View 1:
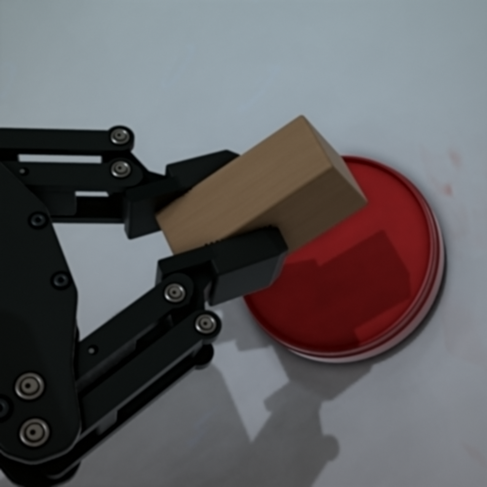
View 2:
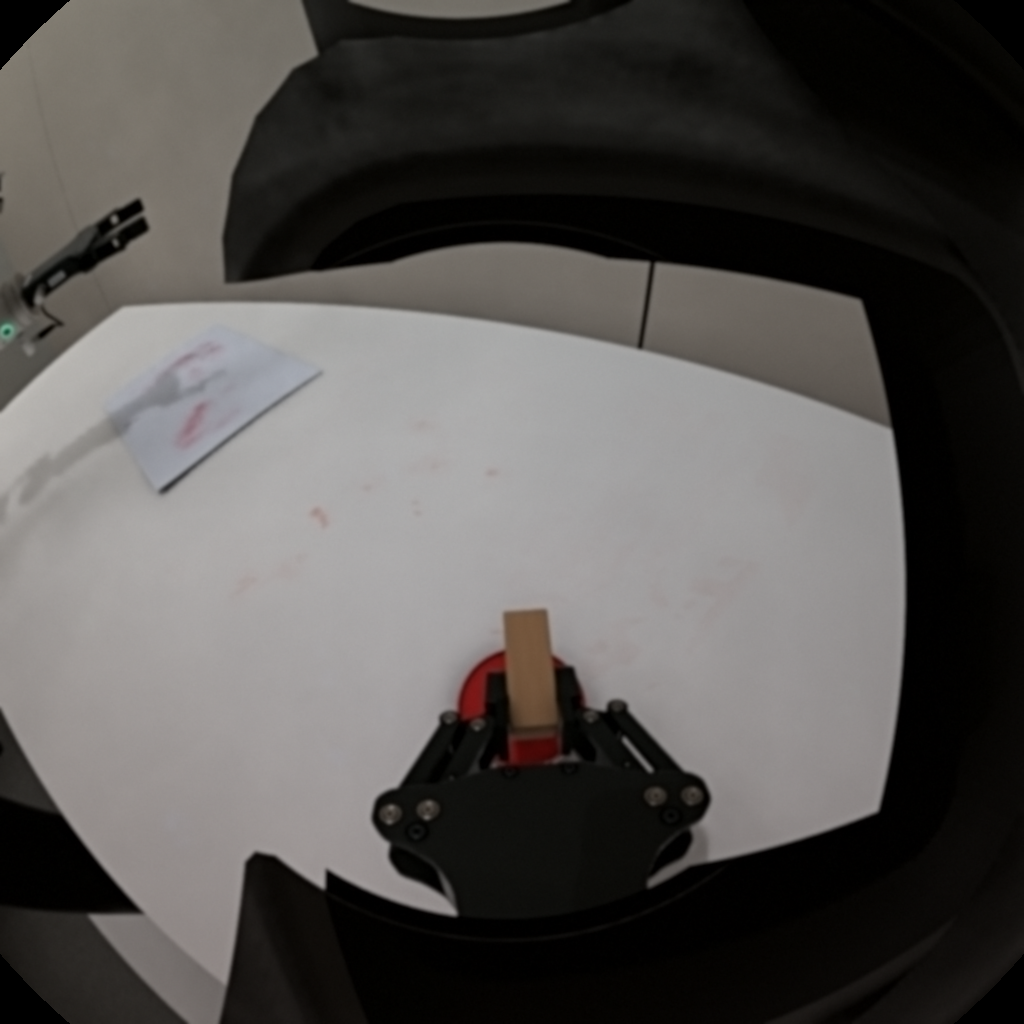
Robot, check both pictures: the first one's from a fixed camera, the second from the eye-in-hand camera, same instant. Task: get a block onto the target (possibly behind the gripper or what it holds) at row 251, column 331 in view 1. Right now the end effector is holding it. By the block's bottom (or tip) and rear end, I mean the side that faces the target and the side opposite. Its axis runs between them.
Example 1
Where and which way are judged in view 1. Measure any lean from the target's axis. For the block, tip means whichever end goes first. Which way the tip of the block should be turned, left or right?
It should be turned to the left.

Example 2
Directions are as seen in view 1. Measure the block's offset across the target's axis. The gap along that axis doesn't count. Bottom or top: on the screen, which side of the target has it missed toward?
bottom

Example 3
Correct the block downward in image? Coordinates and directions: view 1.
No

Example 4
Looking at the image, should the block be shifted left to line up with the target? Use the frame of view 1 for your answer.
No
